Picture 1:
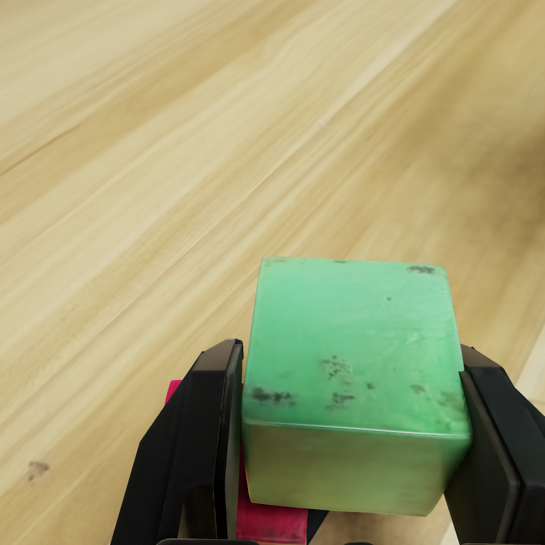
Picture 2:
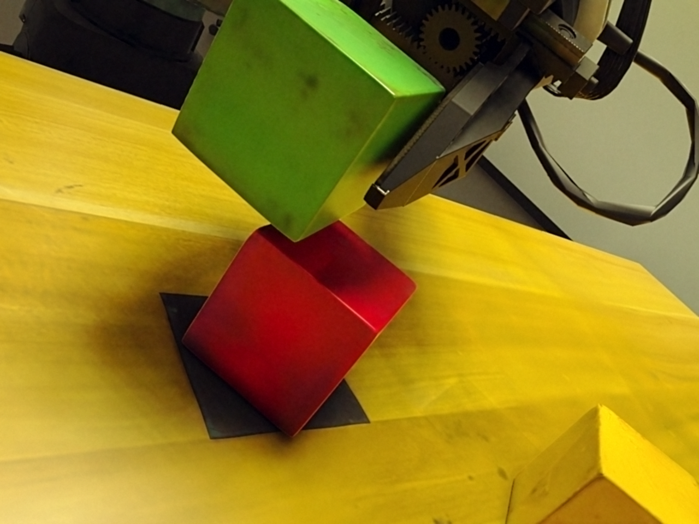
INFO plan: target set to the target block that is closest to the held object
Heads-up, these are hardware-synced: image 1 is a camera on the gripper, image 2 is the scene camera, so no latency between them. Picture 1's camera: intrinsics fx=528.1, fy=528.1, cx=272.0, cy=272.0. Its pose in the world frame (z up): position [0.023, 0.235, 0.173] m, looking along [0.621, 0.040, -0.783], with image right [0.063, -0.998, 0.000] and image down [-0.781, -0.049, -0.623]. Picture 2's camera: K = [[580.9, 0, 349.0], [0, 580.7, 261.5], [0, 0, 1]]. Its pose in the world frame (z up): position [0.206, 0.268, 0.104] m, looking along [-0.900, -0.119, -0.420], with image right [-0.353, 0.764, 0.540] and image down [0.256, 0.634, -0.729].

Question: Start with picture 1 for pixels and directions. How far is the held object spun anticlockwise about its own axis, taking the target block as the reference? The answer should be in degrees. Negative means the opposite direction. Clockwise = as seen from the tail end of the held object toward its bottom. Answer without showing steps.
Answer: -1

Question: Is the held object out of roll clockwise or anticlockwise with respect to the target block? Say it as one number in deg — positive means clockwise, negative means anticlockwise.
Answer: 1

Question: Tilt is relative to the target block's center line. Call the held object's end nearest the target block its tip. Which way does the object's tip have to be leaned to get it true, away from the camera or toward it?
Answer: Away

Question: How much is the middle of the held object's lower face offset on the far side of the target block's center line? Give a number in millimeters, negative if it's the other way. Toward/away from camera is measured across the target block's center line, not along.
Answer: 4.8

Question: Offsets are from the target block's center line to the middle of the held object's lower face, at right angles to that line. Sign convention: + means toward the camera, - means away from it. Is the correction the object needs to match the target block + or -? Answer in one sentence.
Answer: The correction is +.

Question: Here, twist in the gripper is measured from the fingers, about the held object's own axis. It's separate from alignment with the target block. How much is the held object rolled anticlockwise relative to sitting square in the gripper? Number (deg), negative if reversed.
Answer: -3

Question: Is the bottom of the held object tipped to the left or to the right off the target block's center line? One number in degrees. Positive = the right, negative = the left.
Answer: 1

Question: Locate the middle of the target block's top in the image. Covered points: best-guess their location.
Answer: (231, 452)

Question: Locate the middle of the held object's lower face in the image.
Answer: (338, 427)

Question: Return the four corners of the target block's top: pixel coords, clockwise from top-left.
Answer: (168, 377), (310, 385), (307, 544), (136, 532)

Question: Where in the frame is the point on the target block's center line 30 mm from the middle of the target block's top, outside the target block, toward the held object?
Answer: (222, 401)

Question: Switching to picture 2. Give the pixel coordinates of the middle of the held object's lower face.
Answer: (275, 174)

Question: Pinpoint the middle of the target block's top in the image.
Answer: (345, 258)

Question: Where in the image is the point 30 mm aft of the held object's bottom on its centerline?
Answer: (336, 72)

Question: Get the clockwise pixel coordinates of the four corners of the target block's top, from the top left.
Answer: (250, 226), (318, 199), (421, 284), (379, 334)

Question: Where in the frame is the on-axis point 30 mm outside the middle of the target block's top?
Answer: (412, 166)

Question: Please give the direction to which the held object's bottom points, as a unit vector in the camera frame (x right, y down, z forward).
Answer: [-0.53, 0.70, 0.48]

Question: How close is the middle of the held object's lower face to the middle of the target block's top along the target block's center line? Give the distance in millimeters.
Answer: 7.9 mm

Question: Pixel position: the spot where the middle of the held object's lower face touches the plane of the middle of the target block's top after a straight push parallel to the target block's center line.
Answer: (260, 198)

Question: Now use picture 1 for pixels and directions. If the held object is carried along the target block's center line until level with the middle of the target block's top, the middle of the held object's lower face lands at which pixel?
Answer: (335, 439)

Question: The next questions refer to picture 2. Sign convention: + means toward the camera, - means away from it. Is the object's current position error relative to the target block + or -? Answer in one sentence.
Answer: The error is -.

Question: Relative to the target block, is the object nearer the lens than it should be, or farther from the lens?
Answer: Farther
